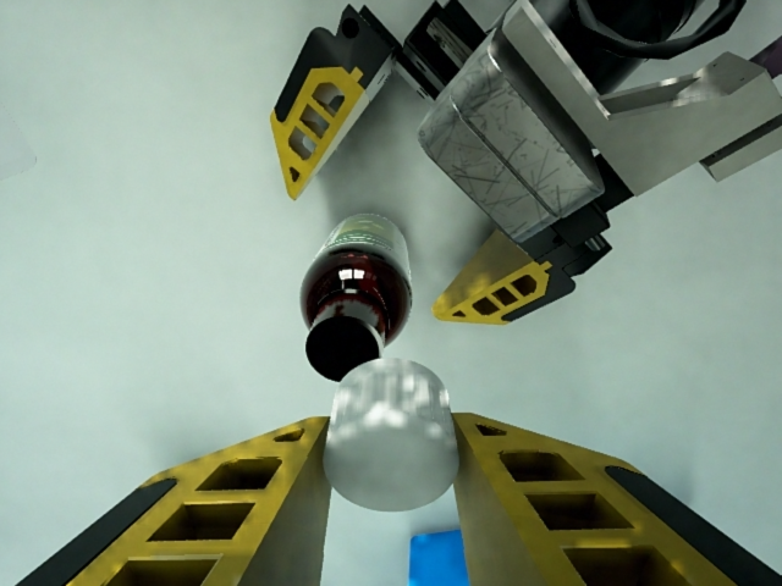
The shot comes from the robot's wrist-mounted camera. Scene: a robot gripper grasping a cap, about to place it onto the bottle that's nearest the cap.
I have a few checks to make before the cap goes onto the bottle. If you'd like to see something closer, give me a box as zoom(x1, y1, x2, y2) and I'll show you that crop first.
zoom(250, 250, 560, 560)
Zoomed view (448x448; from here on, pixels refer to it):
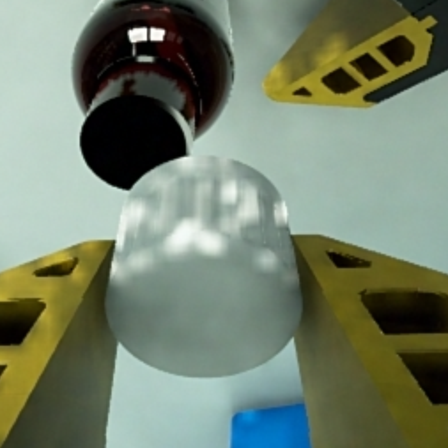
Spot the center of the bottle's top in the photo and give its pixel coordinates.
(136, 145)
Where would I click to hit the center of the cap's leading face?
(204, 223)
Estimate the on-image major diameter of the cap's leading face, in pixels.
165 px
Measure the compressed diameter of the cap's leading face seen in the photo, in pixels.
128 px
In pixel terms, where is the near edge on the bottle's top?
(141, 94)
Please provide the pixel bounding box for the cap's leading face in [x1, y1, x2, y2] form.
[121, 154, 287, 283]
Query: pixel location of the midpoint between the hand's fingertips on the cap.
(203, 262)
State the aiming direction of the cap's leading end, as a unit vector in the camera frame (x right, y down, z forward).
[0.01, -0.42, 0.91]
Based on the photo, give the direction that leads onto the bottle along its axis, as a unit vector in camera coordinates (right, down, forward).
[0.01, -0.39, 0.92]
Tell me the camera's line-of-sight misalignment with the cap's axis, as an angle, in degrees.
42°
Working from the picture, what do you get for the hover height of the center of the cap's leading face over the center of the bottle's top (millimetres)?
25.4 mm
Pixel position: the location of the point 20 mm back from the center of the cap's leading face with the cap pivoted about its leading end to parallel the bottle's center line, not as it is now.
(203, 316)
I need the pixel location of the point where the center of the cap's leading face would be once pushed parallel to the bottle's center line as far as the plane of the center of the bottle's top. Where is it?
(204, 146)
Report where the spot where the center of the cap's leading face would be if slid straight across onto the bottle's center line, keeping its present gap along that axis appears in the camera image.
(119, 221)
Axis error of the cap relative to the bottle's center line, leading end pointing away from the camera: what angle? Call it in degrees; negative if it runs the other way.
-2
